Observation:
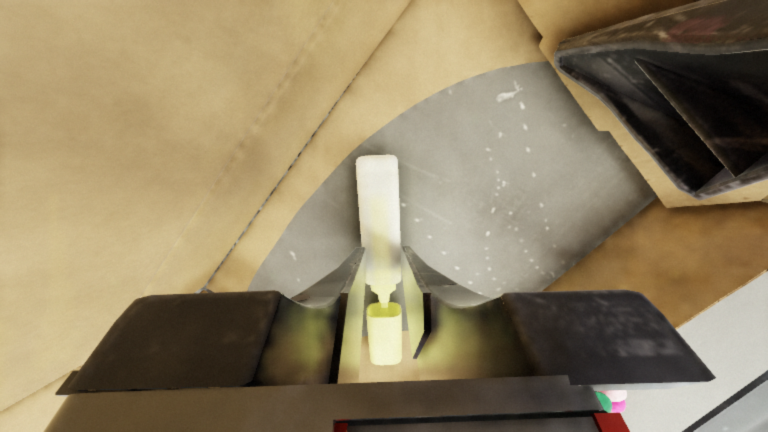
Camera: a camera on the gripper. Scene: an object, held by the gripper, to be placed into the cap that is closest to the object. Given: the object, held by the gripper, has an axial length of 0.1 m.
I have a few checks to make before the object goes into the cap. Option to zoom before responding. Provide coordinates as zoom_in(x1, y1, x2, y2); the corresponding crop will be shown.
zoom_in(340, 250, 440, 350)
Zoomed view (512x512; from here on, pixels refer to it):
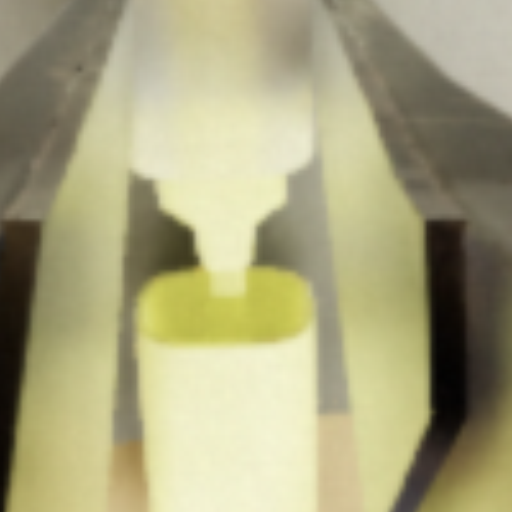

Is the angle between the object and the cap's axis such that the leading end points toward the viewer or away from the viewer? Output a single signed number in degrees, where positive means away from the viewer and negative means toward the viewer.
2
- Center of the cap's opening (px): (224, 305)
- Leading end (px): (227, 292)
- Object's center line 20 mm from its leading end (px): (221, 163)
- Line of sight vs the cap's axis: 51 degrees
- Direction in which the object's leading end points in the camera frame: [0.04, 0.94, 0.33]
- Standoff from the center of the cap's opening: 2.0 mm
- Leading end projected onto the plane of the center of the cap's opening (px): (228, 304)
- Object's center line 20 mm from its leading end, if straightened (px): (221, 161)
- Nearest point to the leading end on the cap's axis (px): (223, 292)
